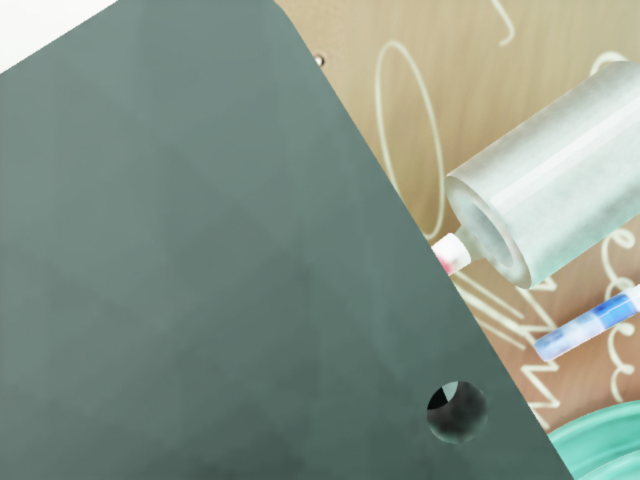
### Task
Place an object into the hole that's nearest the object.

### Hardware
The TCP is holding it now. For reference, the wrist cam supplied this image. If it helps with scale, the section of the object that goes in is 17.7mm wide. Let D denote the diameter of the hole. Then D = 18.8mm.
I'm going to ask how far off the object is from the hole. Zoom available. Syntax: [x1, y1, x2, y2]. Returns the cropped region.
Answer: [400, 160, 550, 310]
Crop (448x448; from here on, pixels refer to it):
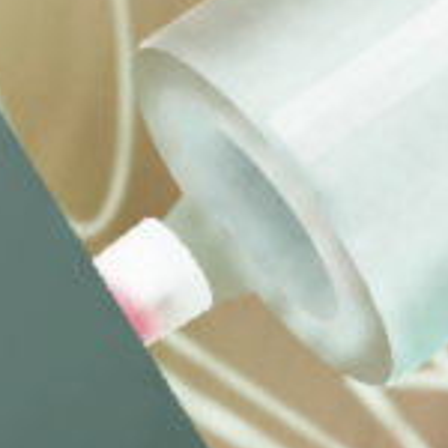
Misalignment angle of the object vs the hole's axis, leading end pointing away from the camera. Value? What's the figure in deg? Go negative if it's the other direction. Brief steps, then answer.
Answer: If it were straight, the object would be seen about 78° from end-on
It's seen about 74° from end-on
Its rear end leans 78 - 74 = 4° closer to the camera, so its leading end points farther from the camera
=> 4
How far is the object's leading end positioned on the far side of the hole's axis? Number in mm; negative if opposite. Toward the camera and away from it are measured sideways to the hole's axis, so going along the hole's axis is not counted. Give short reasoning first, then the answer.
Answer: Leading end at (177, 263), hole at (255, 217)
Gap along the axis ≈ 5.9 mm
Pushed straight in, it lands at (240, 220)
Its miss has a component of 14.1 px farther from the camera
Scale that way ≈ 3.29 px/mm
Offset = 14.1 / 3.29 = 4.3 mm
=> 4.3
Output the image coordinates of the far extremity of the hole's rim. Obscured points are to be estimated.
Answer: (230, 234)
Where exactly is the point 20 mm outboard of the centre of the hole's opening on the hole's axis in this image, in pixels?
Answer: (36, 369)
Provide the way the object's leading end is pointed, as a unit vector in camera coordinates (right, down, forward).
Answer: [0.83, -0.55, 0.11]
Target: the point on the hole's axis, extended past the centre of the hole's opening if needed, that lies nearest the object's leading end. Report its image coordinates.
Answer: (191, 262)
